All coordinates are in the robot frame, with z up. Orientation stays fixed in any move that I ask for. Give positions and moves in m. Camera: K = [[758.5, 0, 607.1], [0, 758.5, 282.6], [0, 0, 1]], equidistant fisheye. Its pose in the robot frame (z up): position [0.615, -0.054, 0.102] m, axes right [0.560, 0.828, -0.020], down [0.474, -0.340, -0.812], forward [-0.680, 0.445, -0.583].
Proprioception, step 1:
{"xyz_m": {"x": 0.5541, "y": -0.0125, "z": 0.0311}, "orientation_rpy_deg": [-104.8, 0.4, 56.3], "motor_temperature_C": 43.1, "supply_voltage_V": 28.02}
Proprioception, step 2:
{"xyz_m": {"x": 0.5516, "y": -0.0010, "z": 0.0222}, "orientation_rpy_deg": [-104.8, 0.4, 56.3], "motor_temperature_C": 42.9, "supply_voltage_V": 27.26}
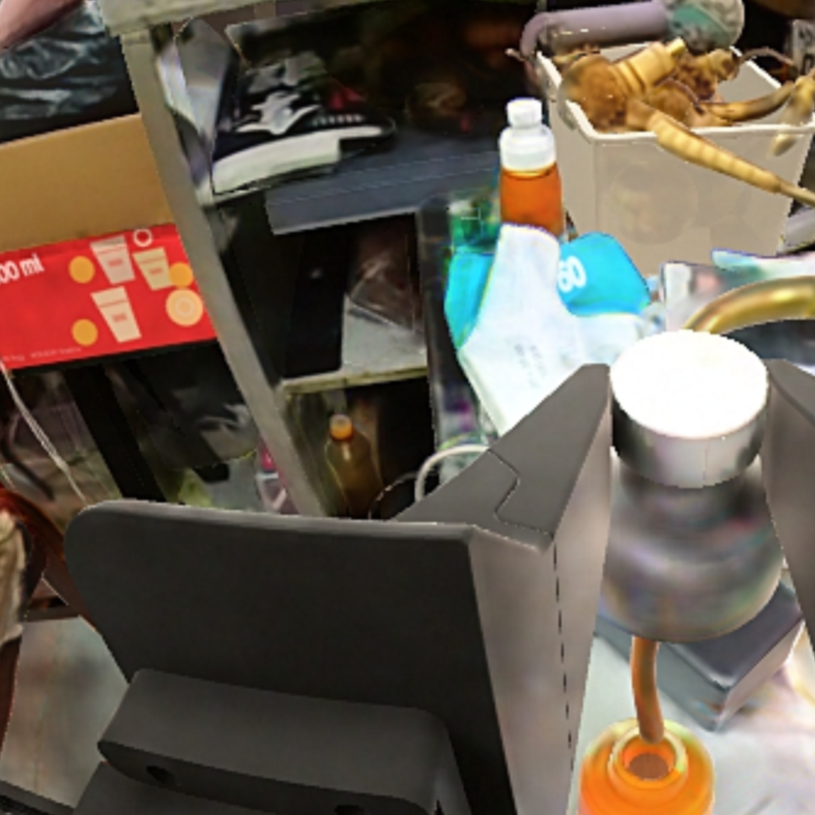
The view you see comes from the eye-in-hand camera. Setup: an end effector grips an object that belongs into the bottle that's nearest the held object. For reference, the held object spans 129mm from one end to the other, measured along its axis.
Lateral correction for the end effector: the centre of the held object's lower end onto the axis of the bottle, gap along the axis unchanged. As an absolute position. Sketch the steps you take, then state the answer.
Now at {"x": 0.5516, "y": -0.0010, "z": 0.0222}
Move by {"x": 0.0016, "y": -0.0016, "z": 0.0000}
x: 0.5516 + 0.0016 = 0.5532
y: -0.0010 - 0.0016 = -0.0026
z: 0.0222 + 0.0000 = 0.0222
=> {"x": 0.5532, "y": -0.0026, "z": 0.0222}
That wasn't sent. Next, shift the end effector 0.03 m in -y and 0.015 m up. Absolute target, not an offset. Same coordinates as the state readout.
{"x": 0.5516, "y": -0.0310, "z": 0.0372}
